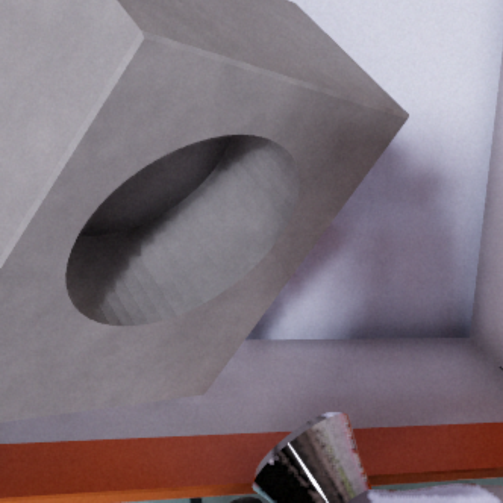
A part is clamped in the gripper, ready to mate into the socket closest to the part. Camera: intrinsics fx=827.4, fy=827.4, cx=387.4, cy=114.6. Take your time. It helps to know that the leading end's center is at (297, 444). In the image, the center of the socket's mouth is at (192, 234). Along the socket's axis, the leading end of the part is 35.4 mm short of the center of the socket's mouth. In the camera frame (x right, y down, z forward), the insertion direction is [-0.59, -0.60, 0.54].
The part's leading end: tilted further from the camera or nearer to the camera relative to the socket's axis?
nearer

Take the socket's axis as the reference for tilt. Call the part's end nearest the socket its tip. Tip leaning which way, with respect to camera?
Toward the camera.

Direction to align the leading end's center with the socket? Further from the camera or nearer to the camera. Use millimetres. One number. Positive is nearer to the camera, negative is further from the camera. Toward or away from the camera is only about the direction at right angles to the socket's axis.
-4

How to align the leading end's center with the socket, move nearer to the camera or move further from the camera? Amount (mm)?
further, 4 mm
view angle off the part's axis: 75.3 degrees
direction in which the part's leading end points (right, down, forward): [-0.60, -0.65, 0.47]
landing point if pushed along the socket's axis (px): (159, 234)
